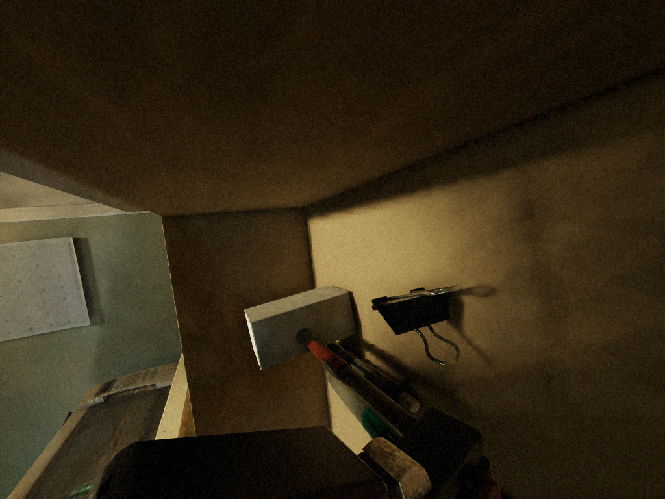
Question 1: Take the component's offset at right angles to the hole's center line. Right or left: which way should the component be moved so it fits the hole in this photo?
left
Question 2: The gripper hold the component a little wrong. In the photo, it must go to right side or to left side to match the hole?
Left side
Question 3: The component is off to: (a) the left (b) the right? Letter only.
b
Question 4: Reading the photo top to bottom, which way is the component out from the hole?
Toward the bottom
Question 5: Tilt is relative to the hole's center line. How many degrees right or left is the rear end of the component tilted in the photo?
3° right.
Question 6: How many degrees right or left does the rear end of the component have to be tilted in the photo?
3° left.
